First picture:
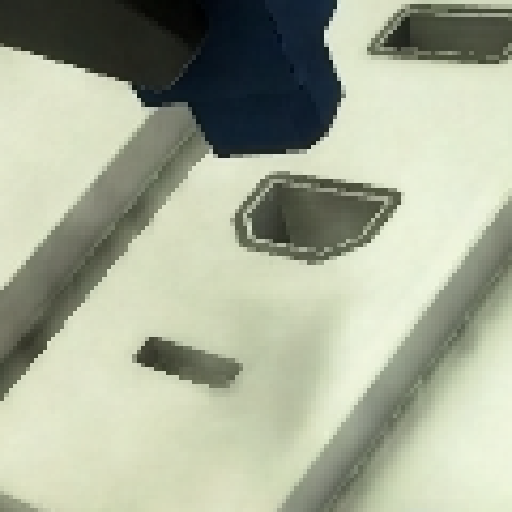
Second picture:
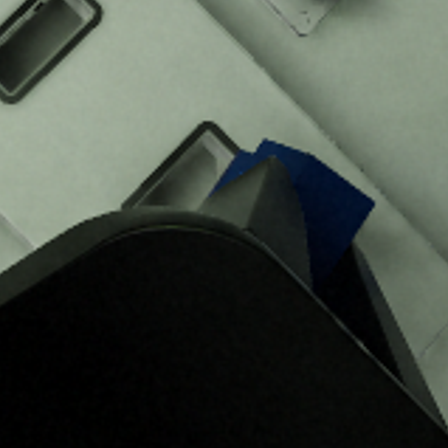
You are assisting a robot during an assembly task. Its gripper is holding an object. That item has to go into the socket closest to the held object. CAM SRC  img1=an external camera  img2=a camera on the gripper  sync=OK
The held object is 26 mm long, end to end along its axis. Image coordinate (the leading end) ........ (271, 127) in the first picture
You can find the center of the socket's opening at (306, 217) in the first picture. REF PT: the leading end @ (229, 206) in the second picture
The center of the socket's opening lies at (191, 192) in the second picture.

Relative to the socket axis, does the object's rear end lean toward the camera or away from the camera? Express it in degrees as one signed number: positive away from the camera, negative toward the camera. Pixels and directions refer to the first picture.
-6

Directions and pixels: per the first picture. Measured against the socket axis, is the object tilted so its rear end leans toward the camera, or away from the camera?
toward

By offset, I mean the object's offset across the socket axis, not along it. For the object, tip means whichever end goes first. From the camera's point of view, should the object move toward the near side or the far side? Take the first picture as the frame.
Toward the far side.

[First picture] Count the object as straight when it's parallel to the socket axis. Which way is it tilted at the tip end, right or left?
right

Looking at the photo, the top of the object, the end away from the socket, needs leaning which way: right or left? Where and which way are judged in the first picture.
right
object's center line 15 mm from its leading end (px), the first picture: (219, 16)
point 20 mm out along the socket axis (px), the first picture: (268, 73)
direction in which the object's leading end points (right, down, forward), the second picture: [-0.32, -0.05, 0.95]
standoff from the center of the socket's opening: 15.3 mm
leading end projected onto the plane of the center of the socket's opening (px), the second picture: (205, 200)
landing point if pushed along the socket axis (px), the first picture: (300, 232)

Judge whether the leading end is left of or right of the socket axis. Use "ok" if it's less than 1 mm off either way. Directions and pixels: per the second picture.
right

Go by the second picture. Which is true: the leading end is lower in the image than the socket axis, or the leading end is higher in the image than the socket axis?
lower

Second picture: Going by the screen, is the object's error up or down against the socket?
The error is down on the screen.

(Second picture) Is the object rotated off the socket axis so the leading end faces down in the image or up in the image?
up

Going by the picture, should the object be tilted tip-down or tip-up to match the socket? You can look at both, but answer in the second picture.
tip-down
